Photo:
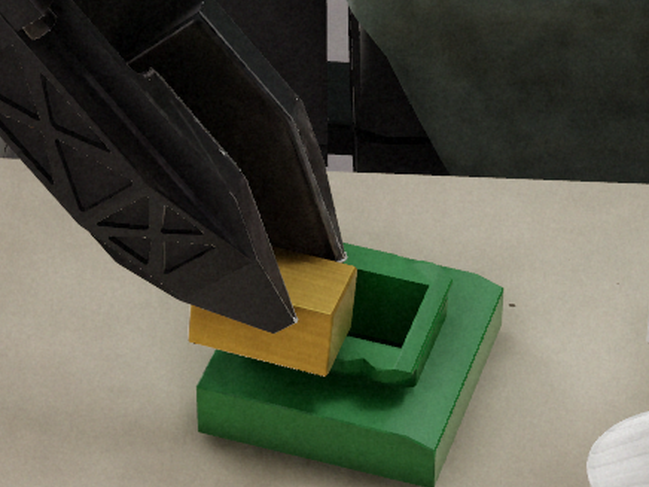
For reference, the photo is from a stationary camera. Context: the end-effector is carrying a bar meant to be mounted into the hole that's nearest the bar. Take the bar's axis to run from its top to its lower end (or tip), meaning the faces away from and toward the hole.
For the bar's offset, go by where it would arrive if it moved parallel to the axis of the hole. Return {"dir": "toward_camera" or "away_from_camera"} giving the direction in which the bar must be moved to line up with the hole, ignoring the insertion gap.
{"dir": "away_from_camera"}
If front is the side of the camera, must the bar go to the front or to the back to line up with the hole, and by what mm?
To the back, 11.9 mm.
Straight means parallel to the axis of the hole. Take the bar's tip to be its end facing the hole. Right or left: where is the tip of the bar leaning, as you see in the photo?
left
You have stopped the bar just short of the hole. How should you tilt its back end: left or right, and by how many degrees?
Left, 4.4°
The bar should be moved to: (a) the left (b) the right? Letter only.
b
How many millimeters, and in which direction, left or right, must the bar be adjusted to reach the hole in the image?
13.3 mm, right
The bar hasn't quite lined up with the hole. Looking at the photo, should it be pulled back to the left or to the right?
It should be pulled back to the right.
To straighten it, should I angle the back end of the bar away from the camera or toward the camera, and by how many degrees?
Toward the camera, 5.8 degrees
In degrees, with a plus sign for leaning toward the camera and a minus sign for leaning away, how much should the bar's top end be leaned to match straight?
+5.8°
